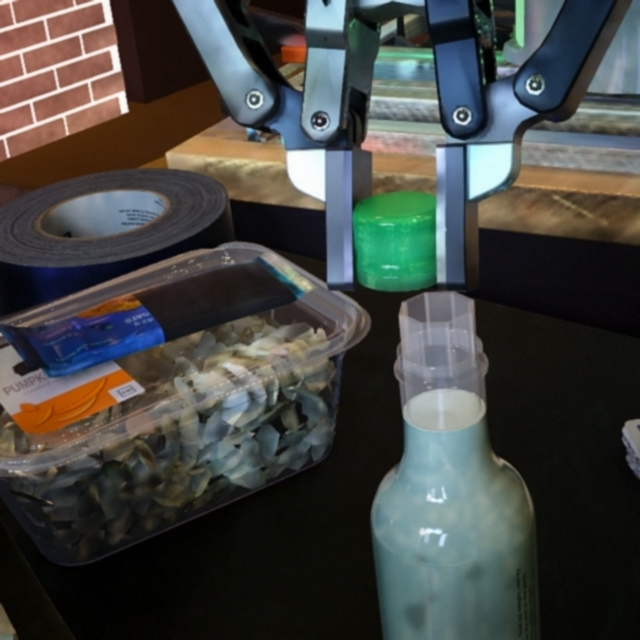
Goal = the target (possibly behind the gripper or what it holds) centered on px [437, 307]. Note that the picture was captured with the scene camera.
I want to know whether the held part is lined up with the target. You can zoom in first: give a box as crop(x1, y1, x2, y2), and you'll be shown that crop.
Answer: crop(320, 150, 560, 390)
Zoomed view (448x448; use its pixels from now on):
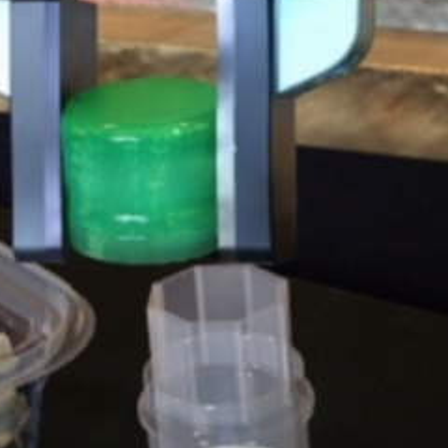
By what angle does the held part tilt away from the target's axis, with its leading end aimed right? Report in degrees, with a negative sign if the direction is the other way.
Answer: -1
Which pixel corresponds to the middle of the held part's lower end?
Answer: (154, 232)
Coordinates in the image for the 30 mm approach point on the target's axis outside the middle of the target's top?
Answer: (203, 97)
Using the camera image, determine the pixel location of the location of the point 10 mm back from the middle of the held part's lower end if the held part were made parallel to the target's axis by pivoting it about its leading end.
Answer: (149, 168)
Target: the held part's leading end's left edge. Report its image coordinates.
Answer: (67, 238)
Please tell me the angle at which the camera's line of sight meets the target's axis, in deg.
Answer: 63
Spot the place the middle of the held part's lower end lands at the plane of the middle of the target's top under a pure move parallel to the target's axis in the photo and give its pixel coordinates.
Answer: (159, 280)
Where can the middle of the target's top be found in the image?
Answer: (218, 293)
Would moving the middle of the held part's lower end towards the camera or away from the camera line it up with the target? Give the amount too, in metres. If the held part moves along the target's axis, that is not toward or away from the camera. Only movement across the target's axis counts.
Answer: 0.006 m towards
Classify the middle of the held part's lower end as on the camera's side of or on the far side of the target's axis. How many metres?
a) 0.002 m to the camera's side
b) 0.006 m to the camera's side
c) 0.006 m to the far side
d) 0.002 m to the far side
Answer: c
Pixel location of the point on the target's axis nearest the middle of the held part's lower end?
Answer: (214, 244)
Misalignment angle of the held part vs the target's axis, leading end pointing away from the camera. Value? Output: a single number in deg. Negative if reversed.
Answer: -4
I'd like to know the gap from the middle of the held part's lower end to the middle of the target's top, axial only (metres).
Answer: 0.008
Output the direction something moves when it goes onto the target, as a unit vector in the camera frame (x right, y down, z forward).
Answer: [0.11, 0.89, 0.45]
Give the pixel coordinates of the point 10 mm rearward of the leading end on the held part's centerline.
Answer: (150, 166)
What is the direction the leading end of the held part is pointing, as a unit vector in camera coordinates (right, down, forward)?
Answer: [0.09, 0.92, 0.39]
